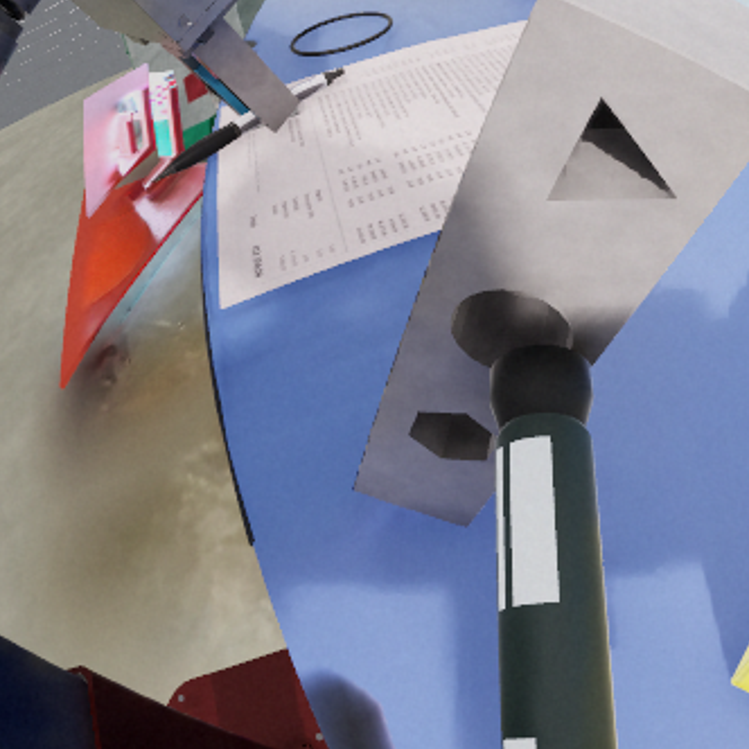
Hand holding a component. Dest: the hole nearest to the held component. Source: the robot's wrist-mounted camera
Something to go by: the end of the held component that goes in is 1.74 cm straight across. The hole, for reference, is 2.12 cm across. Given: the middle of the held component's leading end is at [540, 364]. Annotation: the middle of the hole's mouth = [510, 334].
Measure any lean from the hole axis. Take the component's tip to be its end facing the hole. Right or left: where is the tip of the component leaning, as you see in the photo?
left

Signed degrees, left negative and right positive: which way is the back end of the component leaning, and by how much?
+11°

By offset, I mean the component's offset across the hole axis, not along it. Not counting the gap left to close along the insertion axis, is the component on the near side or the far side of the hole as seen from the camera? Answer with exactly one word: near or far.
far

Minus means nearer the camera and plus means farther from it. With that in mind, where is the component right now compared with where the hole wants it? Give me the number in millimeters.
+5 mm

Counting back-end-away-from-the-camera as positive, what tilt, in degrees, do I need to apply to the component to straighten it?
-4 degrees

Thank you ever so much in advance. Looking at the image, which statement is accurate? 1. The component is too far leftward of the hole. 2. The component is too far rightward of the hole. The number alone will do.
2

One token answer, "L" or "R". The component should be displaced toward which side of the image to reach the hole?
L

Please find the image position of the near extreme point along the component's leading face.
[547, 337]

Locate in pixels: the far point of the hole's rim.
[504, 372]

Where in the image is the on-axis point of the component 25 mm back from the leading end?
[546, 497]

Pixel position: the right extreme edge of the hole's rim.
[572, 347]

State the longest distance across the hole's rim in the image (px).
124

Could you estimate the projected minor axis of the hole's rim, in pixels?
81

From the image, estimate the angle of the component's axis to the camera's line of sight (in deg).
57

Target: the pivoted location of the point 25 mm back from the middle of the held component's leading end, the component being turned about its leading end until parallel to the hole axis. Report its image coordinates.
[516, 489]

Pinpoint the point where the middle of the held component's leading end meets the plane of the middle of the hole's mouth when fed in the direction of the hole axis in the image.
[541, 358]

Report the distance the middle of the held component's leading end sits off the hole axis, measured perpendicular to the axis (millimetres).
8
